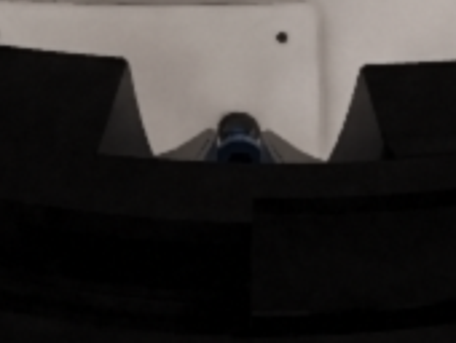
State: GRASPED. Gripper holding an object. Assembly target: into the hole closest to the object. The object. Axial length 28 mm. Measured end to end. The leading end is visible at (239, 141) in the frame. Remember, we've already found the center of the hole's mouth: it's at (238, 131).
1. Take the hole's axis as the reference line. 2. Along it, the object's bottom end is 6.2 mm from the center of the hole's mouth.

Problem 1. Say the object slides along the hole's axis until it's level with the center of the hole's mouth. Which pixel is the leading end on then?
(239, 137)

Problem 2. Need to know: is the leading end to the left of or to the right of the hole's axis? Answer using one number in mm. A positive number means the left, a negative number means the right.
-0.1

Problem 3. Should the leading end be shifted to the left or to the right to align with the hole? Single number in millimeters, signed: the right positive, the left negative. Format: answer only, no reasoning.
-0.1

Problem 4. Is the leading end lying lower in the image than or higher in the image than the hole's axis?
Lower

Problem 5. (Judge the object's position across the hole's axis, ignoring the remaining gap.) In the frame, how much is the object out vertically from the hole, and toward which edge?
1.7 mm, toward the bottom edge

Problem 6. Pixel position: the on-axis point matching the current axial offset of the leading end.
(238, 136)

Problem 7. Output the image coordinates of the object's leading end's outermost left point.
(224, 141)

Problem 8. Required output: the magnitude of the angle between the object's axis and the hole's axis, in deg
1
